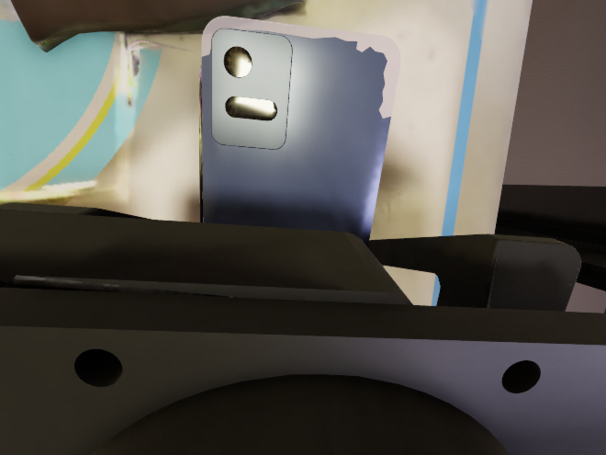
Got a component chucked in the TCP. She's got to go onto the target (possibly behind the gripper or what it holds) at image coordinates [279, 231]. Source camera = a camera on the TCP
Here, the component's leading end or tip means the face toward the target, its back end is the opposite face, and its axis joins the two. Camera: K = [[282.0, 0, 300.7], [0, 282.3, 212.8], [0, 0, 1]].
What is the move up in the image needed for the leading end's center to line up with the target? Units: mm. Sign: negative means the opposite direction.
0
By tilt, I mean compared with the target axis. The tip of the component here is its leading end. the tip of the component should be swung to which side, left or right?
left
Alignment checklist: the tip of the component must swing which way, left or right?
left
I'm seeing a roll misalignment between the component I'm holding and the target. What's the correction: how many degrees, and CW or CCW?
2° CCW
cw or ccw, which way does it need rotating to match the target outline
ccw
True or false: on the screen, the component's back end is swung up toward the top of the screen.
False
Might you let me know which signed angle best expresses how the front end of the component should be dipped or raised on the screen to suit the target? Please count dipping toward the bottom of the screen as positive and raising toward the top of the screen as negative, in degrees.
+10°
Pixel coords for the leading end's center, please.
[287, 240]
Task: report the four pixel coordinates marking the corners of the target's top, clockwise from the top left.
[197, 51], [360, 71], [342, 373], [198, 388]
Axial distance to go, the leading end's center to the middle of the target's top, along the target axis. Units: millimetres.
Hard to tell when looking along the axis: about 10 to 26 mm. A look from the side would settle it.
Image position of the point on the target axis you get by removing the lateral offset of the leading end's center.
[285, 241]
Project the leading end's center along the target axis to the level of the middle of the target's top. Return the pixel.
[280, 230]
